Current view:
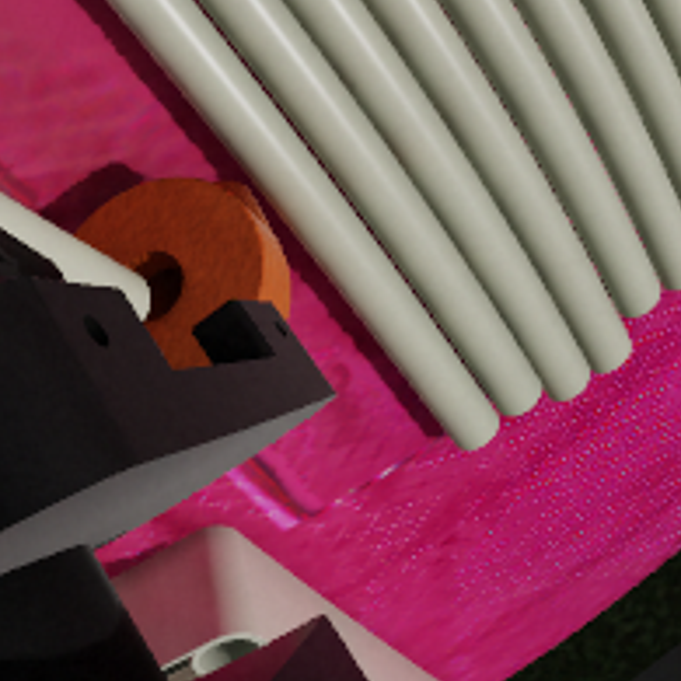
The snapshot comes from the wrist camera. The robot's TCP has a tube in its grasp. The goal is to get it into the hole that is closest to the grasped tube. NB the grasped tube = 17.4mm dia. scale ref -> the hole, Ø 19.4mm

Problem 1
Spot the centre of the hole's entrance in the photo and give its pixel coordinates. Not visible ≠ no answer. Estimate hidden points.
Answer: (148, 286)
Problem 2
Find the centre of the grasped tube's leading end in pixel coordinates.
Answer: (118, 306)
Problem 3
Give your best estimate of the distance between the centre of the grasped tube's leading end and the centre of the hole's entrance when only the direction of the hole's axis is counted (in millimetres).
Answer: 9.3 mm
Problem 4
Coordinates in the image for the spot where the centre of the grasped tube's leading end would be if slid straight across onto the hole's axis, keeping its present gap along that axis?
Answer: (130, 273)
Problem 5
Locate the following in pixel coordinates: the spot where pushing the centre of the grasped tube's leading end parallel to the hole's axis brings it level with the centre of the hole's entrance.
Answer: (136, 318)
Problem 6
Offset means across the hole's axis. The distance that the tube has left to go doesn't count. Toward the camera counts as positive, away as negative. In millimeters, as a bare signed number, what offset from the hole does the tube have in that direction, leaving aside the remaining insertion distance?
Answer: 3.0
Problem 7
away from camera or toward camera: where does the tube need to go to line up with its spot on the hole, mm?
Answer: away from camera, 3.0 mm
